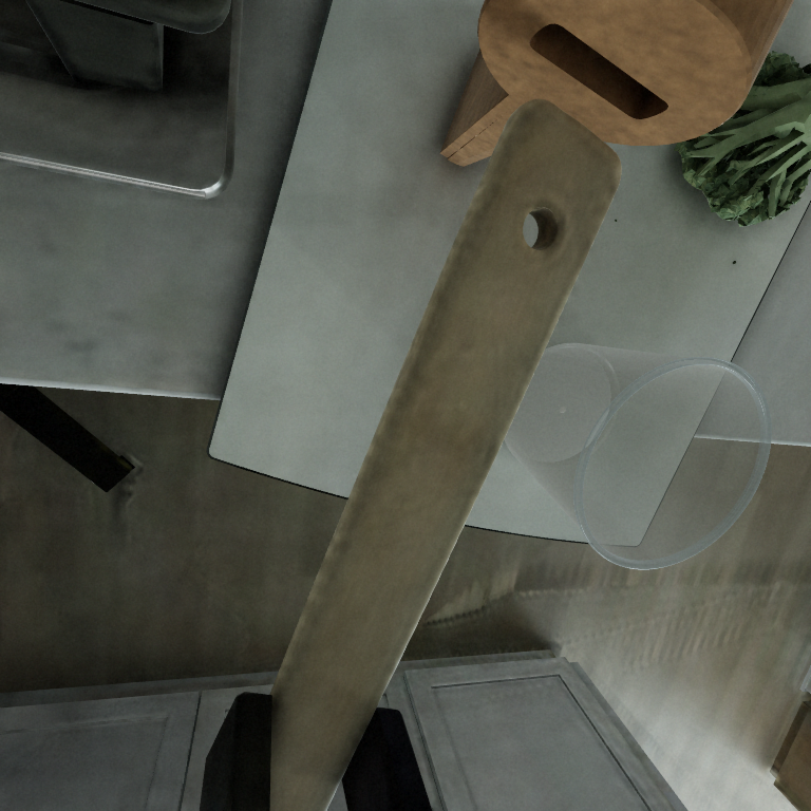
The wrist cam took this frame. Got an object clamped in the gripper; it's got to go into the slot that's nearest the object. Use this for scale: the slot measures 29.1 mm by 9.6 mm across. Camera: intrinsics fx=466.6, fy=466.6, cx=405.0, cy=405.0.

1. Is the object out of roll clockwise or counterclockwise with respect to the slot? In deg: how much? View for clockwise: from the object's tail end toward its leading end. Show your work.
Across its leading end, its midline runs from (532, 93) to (616, 158)
Matched to the slot, that would run from (531, 94) to (619, 157)
So it's rolled about 3° clockwise
So: clockwise, 3°
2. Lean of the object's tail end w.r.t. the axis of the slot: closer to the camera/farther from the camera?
closer
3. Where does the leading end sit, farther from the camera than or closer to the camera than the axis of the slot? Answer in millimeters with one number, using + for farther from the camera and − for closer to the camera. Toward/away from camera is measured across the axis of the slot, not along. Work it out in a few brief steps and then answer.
Leading end at (576, 127), slot at (599, 76)
Gap along the axis ≈ 10.2 mm
Pushed straight in, it lands at (601, 70)
Its miss has a component of 6.1 px closer to the camera
Scale that way ≈ 3.35 px/mm
Offset = 6.1 / 3.35 = 1.8 mm
So: -1.8
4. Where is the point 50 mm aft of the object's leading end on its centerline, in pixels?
(467, 373)
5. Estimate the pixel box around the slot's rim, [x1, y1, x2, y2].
[524, 18, 674, 122]
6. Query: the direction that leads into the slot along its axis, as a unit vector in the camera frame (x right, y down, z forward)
[0.37, -0.91, -0.18]
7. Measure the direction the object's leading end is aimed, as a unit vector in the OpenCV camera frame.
[0.39, -0.91, -0.12]
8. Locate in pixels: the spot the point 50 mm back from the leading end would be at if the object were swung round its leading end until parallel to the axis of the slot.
(470, 373)
